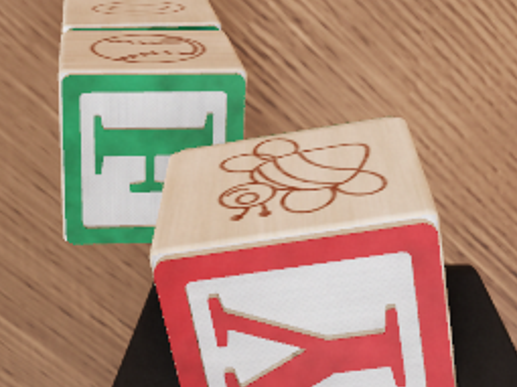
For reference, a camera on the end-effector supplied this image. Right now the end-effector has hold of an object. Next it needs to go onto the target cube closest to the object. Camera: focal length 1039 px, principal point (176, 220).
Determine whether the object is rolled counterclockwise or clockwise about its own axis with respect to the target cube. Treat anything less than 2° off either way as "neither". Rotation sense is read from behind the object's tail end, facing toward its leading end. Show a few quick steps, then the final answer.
Across its leading end, its midline runs from (193, 249) to (414, 217)
Matched to the target cube, that would run from (191, 228) to (414, 239)
So it's rolled about 12° counterclockwise
Answer: Counterclockwise
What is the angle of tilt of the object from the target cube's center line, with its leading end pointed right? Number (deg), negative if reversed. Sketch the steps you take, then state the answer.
Leading end at (301, 233)
20 mm back along its center line: (307, 313)
If it were straight, that would be at (337, 306)
The difference has a component of 29.9 px left
At about 8.84 px/mm, that's 29.9 / 8.84 = 3.4 mm
Its tail end leans asin(3.4 / 20) = 10° that way, so its leading end points right
Answer: +10
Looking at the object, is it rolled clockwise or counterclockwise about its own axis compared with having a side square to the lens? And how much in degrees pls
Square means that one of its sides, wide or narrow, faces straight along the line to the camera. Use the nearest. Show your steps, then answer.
Across its leading end, its midline runs from (193, 249) to (414, 217)
Square to the camera, that would run from (191, 241) to (414, 225)
So it's rolled about 5° counterclockwise
Answer: 5° counterclockwise
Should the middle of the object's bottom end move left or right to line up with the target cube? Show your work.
Leading end at (301, 233), target cube at (153, 161)
Gap along the axis ≈ 34.1 mm
Pushed straight on, it lands at (259, 146)
Its miss has a component of 105.1 px right
Scale that way ≈ 6.24 px/mm
Offset = 105.1 / 6.24 = 16.8 mm
Answer: Left
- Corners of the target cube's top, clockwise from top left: (60, 74), (246, 73), (239, 241), (65, 245)
